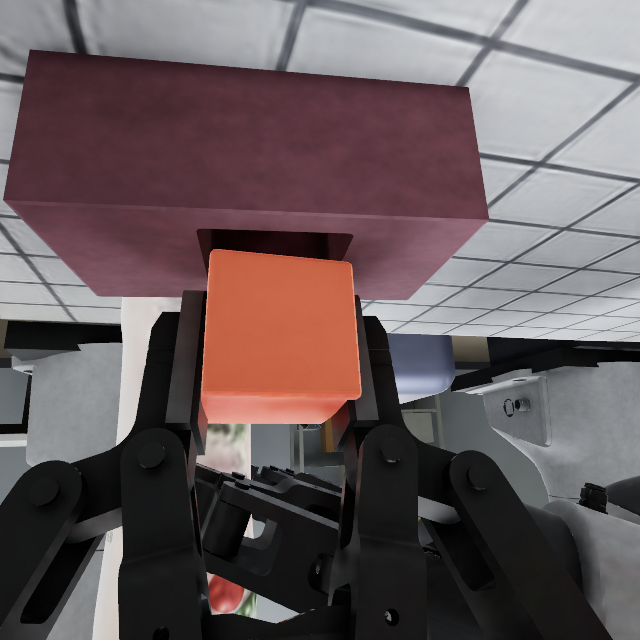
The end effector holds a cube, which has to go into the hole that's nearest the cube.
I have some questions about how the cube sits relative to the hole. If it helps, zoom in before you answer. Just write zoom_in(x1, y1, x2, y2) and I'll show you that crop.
zoom_in(120, 190, 400, 470)
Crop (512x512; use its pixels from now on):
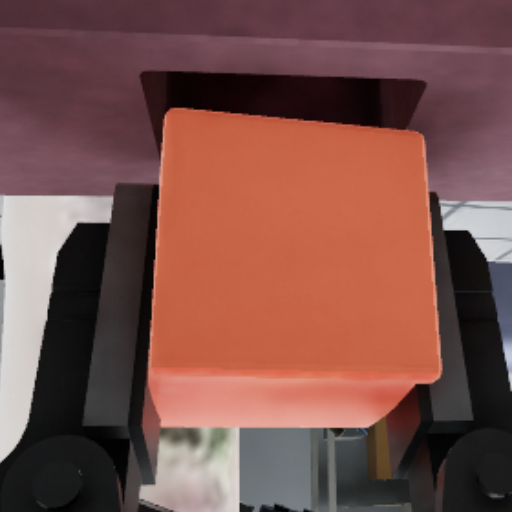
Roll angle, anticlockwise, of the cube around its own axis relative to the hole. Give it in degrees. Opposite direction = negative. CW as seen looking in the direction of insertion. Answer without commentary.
-7
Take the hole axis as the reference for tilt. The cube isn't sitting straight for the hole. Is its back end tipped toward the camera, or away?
Toward
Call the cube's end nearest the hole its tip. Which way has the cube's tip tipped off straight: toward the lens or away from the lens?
Away from the lens, by 6°.
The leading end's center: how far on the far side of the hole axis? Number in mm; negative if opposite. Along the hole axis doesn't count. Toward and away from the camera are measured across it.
-1.9
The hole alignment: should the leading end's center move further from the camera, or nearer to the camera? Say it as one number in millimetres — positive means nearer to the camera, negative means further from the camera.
-1.9
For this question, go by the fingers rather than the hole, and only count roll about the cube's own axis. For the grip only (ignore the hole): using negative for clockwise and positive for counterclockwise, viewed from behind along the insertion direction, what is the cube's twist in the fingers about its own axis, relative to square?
-6°
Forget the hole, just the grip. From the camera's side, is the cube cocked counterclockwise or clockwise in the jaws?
clockwise
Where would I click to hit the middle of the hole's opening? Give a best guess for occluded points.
(280, 133)
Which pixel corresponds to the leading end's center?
(279, 175)
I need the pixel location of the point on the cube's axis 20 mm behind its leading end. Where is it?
(279, 301)
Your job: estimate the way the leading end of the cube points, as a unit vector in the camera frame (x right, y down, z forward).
[-0.04, -0.92, 0.38]
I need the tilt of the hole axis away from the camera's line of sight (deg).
67°
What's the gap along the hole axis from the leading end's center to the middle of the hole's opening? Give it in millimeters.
7.8 mm
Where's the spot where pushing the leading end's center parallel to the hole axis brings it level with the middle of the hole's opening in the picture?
(279, 128)
